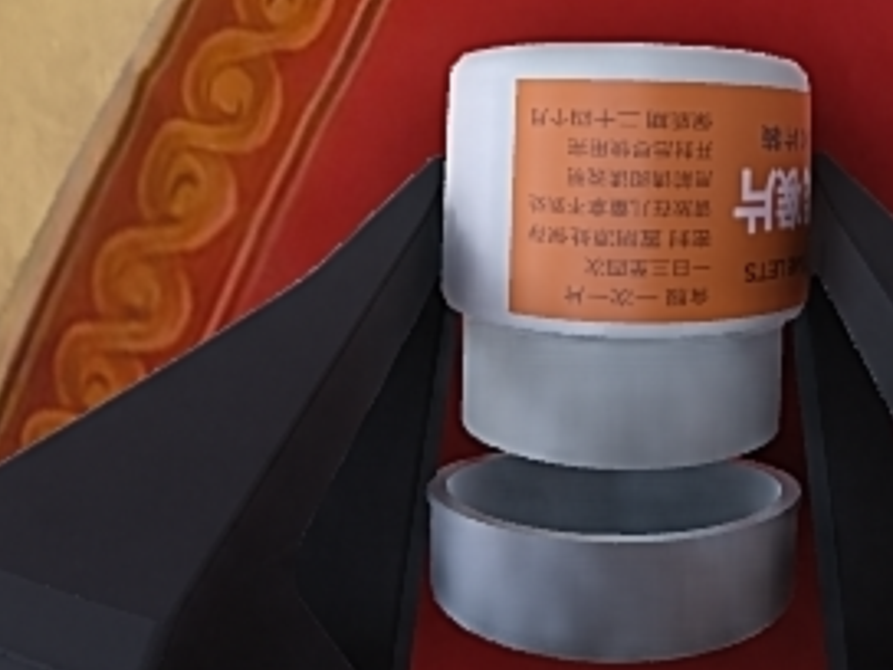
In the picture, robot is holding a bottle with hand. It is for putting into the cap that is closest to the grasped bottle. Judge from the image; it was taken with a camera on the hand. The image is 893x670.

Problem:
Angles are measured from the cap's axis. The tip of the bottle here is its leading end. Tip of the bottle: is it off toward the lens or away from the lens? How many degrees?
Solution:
Away from the lens, 4°
